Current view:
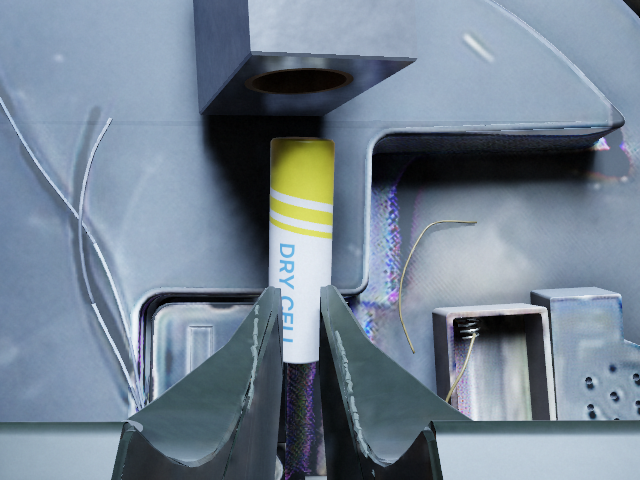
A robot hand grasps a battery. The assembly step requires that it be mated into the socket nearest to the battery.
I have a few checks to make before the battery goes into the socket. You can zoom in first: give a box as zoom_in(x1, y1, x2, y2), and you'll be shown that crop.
zoom_in(100, 50, 470, 420)
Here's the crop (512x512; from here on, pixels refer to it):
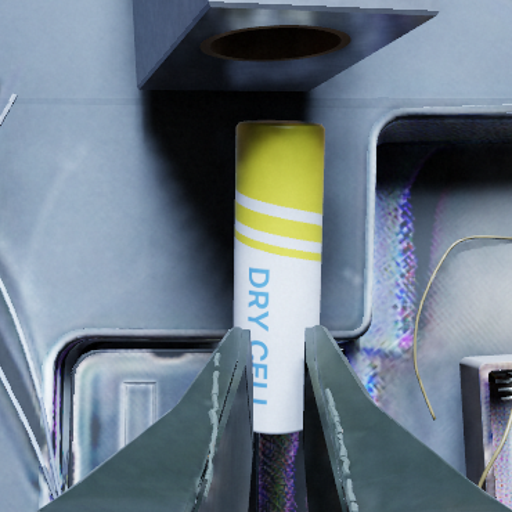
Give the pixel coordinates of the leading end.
(280, 121)
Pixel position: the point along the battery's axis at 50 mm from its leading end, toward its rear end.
(274, 425)
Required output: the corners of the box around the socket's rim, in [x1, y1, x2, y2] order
[209, 27, 341, 59]
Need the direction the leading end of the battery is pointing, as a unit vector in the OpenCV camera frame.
[0.03, -0.99, -0.17]
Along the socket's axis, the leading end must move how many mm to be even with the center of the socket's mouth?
10 mm
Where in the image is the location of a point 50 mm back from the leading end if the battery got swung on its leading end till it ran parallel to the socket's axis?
(298, 439)
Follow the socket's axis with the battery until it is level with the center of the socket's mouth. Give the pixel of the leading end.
(277, 57)
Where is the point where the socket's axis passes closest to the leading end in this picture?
(279, 112)
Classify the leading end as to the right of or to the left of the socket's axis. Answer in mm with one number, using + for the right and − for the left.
0
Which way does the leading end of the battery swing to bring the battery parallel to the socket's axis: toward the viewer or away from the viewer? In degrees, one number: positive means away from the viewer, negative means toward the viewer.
11
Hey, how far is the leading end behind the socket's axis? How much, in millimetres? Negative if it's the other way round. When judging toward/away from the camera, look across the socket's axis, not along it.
8
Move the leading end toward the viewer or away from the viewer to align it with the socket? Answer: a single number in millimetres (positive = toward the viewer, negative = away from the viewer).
8
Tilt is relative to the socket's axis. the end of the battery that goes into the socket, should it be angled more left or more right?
left
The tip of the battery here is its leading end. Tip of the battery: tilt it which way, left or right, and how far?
4° to the left
